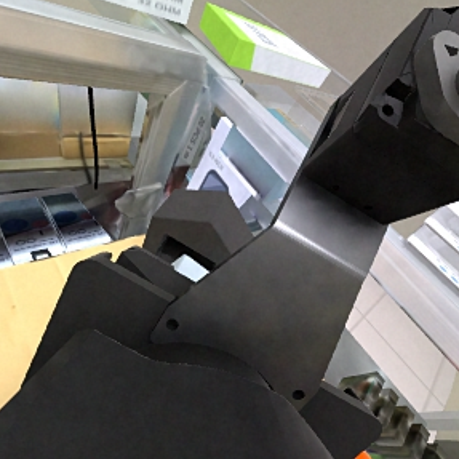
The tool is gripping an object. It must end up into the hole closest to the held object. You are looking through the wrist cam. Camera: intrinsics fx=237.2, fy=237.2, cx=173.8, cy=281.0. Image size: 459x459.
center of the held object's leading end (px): (200, 274)
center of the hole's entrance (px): (186, 261)
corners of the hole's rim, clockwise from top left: (164, 232), (222, 267), (205, 286), (154, 255)
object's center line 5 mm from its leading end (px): (198, 278)
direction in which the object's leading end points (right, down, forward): [0.42, -0.79, 0.45]
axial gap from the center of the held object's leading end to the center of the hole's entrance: 5 mm
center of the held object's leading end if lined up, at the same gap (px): (184, 264)
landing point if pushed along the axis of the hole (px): (202, 270)
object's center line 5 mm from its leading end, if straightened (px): (198, 278)
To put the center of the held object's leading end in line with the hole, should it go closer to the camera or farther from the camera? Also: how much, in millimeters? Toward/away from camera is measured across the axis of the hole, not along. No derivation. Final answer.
closer, 1 mm
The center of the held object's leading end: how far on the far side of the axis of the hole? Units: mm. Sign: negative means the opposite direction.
1
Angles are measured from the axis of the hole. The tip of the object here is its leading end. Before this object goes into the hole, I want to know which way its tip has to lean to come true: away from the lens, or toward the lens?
Away from the lens
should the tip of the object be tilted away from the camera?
yes
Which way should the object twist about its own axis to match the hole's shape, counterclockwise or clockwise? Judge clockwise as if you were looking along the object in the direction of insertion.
counterclockwise
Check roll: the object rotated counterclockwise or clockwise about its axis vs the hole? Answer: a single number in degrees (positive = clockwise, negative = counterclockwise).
13
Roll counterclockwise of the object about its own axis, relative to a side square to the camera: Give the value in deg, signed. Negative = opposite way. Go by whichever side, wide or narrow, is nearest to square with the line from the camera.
-21
